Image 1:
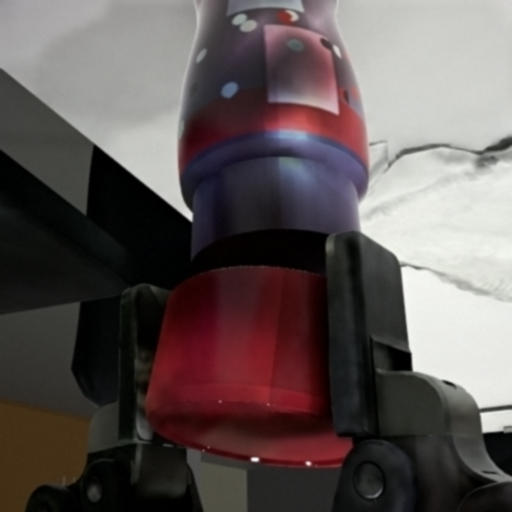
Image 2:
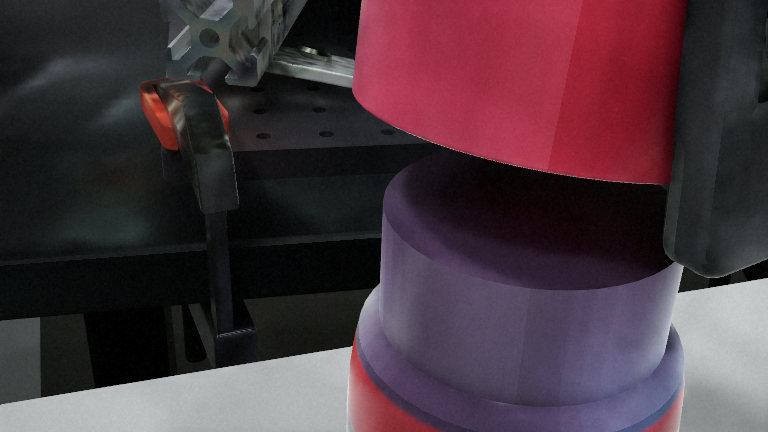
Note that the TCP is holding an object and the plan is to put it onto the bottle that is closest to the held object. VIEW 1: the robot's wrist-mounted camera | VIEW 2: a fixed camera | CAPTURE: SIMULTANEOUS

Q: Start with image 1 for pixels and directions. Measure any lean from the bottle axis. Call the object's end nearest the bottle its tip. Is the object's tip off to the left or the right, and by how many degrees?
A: The right, 9°

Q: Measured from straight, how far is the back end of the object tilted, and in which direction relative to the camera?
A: 5°, toward the camera

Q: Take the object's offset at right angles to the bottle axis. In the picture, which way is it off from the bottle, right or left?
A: left

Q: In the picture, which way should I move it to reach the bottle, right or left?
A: right
